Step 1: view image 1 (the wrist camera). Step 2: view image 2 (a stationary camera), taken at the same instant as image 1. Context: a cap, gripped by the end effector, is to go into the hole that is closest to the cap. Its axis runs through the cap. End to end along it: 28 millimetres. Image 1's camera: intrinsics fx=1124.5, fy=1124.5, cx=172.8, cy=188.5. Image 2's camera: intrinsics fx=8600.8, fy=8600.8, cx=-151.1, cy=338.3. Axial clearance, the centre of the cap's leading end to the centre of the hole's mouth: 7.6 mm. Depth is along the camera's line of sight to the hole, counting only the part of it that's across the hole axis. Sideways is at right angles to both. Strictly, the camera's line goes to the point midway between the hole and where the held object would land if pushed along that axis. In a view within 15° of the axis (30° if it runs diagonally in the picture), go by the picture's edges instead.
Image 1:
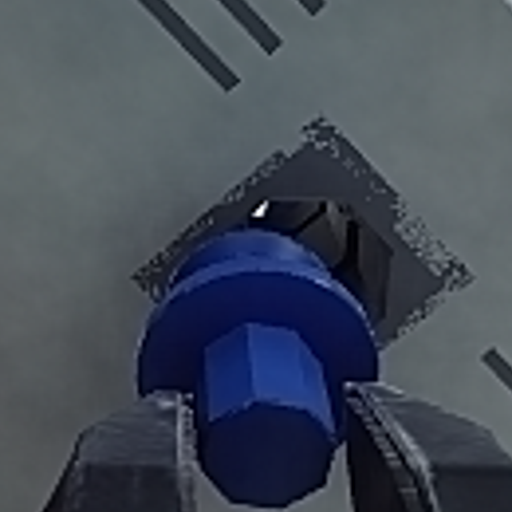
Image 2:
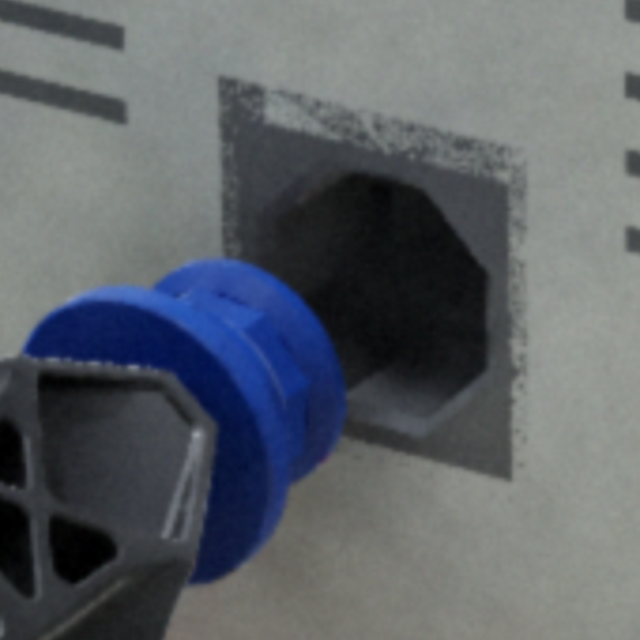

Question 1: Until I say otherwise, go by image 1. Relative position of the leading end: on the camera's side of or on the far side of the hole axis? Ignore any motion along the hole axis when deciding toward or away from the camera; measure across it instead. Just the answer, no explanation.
Camera's side
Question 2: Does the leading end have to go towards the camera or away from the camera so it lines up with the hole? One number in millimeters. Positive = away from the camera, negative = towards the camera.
2.8
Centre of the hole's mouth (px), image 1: (297, 279)
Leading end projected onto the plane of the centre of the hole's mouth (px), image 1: (243, 268)
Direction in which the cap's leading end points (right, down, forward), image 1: [0.00, -0.38, 0.92]
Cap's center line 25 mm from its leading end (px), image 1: (265, 436)
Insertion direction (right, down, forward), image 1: [-0.01, -0.36, 0.93]
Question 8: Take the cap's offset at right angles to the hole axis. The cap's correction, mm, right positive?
5.7 mm
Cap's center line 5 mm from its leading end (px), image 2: (220, 387)
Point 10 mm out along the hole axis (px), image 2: (298, 344)
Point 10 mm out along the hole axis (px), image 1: (308, 320)
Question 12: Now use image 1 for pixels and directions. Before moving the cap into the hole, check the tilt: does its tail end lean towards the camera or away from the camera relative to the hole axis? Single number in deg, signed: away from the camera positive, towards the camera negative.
1
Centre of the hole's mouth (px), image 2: (374, 296)
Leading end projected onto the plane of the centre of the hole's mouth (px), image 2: (316, 324)
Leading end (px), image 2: (258, 360)
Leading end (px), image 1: (248, 298)
